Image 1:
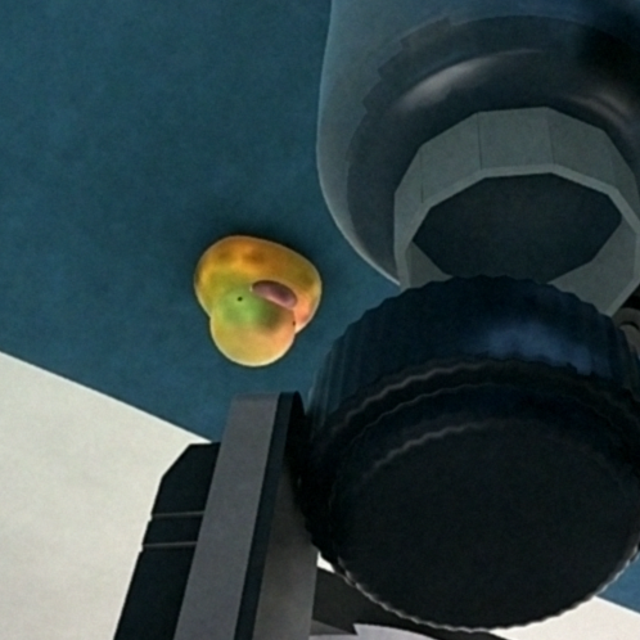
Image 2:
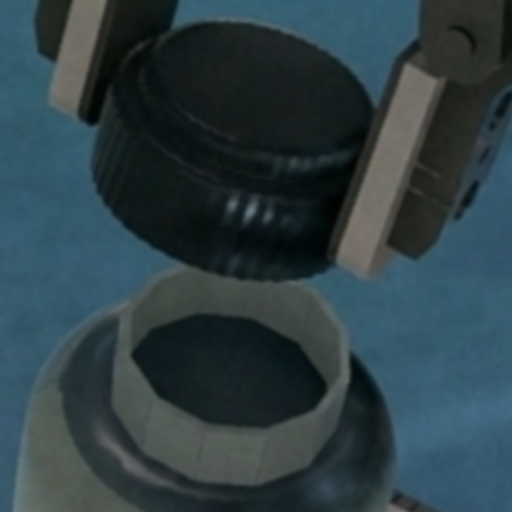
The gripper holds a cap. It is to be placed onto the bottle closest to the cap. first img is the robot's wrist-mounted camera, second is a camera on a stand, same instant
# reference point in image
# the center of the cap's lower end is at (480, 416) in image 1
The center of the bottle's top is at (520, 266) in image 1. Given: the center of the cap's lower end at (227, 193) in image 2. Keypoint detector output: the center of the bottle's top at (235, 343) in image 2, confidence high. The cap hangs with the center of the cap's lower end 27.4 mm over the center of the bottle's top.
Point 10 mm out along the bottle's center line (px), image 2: (245, 300)
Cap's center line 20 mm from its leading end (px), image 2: (261, 83)
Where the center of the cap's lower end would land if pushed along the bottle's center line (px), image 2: (201, 315)
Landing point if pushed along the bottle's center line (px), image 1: (469, 261)

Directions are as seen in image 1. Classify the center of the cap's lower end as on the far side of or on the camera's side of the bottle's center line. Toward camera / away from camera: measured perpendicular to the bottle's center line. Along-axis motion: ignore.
Camera's side

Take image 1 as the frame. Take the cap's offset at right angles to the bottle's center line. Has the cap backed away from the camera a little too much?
No

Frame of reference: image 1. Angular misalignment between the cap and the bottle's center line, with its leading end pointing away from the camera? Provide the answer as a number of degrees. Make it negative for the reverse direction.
+12

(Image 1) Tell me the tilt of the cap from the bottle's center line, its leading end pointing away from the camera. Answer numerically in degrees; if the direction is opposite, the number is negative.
+12
